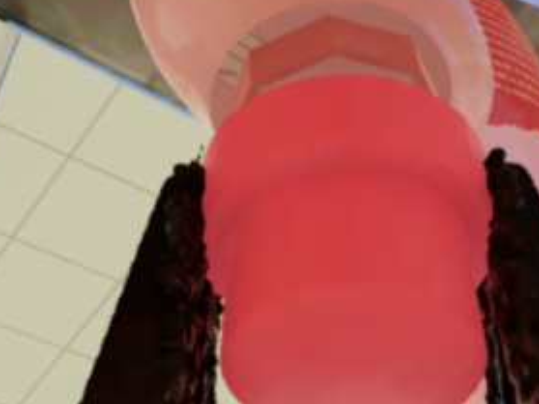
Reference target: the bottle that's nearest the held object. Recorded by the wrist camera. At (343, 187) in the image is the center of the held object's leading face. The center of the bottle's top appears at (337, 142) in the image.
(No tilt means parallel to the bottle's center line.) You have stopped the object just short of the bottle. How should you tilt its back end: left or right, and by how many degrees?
Right, 5°
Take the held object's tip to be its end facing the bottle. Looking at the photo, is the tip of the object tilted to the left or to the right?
To the right.
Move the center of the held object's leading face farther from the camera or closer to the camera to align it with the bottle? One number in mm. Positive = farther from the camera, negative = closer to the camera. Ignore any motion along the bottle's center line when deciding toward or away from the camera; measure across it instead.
-0.1
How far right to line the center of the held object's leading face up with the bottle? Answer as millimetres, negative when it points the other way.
0.3
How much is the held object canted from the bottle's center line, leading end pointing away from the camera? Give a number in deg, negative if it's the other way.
-3
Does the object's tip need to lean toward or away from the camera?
It needs to lean away from the camera.
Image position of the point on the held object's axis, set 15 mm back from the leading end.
(348, 281)
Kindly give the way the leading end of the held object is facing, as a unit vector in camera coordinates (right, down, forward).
[0.01, -0.61, 0.79]
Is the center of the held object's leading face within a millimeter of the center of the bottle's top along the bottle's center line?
No
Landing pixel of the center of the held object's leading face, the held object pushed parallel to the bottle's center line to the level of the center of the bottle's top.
(335, 143)
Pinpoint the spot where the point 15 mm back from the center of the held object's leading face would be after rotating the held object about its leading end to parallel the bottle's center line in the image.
(359, 274)
